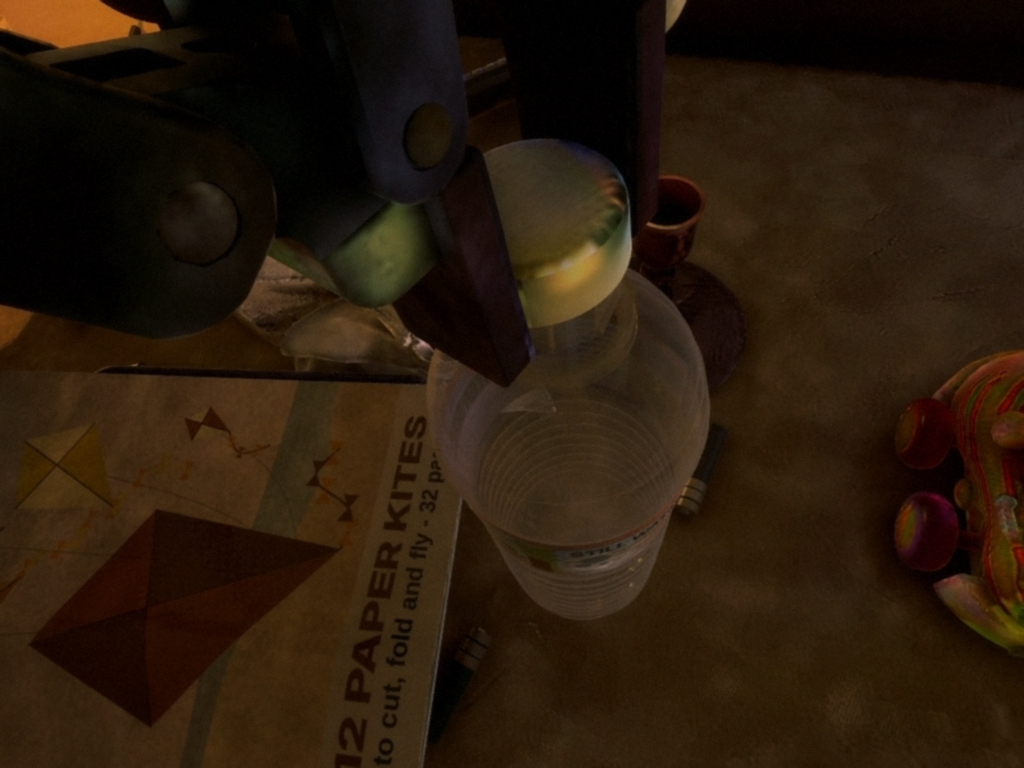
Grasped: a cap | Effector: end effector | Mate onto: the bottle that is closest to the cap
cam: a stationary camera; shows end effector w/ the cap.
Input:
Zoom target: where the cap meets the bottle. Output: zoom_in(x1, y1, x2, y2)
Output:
zoom_in(350, 80, 670, 400)
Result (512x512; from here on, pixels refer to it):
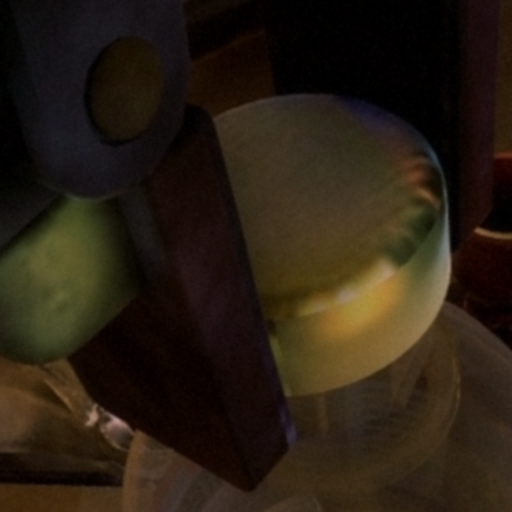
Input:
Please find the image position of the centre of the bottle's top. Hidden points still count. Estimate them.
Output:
[320, 306]
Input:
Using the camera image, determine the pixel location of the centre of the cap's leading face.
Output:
[297, 277]
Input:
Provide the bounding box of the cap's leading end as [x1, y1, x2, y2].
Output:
[153, 174, 450, 398]
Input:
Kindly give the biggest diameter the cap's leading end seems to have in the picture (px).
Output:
301
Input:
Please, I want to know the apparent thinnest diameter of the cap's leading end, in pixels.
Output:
218
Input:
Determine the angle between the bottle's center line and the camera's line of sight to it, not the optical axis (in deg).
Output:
40
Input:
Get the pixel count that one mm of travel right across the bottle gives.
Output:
9.5
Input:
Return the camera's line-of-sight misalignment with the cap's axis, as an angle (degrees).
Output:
45
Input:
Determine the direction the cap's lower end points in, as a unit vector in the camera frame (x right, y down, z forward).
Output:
[0.18, 0.52, 0.83]
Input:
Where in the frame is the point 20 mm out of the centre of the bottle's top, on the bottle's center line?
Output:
[303, 157]
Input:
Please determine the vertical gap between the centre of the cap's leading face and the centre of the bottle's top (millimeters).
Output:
7.7
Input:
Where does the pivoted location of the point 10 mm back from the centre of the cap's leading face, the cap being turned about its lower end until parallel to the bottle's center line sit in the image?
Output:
[287, 200]
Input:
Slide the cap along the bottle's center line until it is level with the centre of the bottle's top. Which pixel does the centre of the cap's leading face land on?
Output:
[304, 327]
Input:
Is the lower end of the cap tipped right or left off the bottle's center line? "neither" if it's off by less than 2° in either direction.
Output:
right
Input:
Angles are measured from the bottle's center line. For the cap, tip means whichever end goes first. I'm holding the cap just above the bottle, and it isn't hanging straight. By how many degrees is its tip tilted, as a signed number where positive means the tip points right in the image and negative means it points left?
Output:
3°
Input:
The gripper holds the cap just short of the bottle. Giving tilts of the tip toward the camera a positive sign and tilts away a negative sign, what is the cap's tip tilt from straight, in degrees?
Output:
+3°
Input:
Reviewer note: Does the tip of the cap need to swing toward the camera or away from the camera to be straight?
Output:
The tip needs to swing 3° away from the camera.
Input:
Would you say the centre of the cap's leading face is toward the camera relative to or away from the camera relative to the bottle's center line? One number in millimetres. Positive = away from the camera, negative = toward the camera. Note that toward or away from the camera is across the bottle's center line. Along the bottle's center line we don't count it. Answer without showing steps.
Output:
-2.5
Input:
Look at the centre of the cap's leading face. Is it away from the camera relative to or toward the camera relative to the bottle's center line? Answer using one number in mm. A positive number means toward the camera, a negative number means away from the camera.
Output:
2.5
